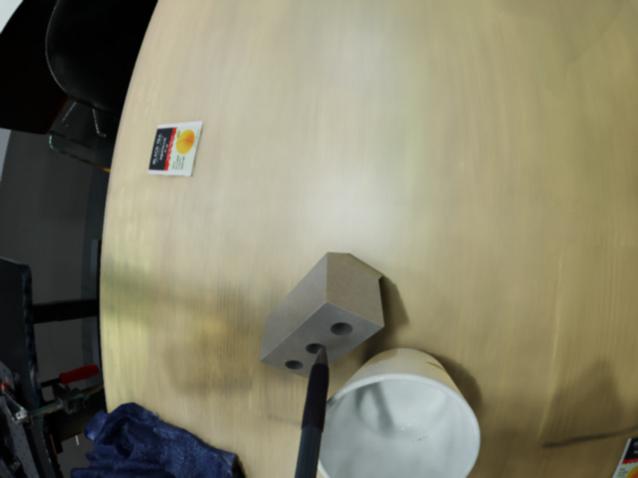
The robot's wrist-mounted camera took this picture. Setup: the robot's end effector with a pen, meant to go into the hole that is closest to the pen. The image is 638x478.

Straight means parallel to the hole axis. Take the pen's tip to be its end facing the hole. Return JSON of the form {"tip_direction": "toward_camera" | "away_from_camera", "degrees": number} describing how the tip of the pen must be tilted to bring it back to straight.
{"tip_direction": "toward_camera", "degrees": 8}
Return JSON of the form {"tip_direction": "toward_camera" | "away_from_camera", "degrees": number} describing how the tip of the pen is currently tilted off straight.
{"tip_direction": "away_from_camera", "degrees": 8}
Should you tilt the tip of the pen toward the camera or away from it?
toward
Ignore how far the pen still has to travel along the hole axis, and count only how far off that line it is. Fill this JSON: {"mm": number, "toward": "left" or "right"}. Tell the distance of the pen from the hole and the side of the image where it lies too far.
{"mm": 4.1, "toward": "right"}
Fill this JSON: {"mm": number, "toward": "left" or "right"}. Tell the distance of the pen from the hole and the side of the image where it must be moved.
{"mm": 4.1, "toward": "left"}
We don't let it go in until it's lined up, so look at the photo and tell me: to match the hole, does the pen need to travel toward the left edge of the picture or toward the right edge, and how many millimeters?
Toward the left edge, 4.1 mm
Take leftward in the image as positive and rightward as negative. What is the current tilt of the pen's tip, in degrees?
-5°
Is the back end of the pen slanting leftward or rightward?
It slants leftward.
